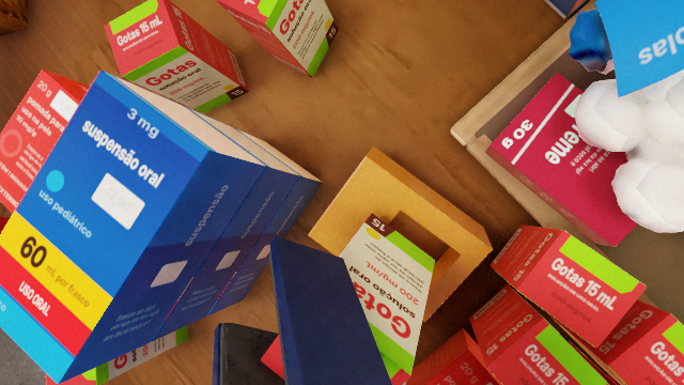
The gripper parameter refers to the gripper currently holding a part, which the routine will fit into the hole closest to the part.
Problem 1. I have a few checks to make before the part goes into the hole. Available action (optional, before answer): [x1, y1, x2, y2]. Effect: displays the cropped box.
[220, 135, 470, 385]
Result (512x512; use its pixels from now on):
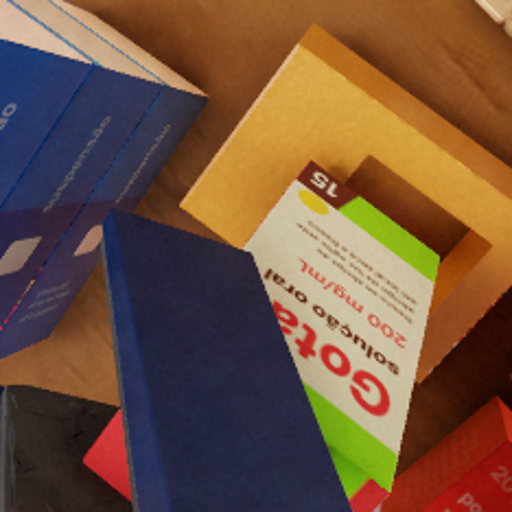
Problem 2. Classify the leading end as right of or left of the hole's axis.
left
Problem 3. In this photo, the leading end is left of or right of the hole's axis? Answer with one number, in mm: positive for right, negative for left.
-13
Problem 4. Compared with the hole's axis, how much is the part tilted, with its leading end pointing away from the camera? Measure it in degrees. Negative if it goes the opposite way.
-1
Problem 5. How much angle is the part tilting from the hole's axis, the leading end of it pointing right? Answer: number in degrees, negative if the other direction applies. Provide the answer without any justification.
6
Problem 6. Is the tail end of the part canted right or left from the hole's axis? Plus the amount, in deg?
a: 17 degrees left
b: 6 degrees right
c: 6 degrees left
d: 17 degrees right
c
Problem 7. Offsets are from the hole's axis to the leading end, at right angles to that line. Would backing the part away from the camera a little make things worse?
No
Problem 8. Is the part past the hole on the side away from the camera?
No
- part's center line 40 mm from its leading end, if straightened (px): x=320, y=332
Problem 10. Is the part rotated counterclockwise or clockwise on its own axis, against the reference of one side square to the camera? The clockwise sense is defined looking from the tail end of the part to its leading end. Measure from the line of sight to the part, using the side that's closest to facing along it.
clockwise
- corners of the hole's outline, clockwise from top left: x=368, y=153, x=493, y=245, x=411, y=335, x=292, y=247
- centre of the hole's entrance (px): x=390, y=246
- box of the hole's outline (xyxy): [292, 153, 493, 335]
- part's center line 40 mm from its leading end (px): x=299, y=331
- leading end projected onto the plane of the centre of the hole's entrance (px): x=342, y=230
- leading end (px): x=337, y=254
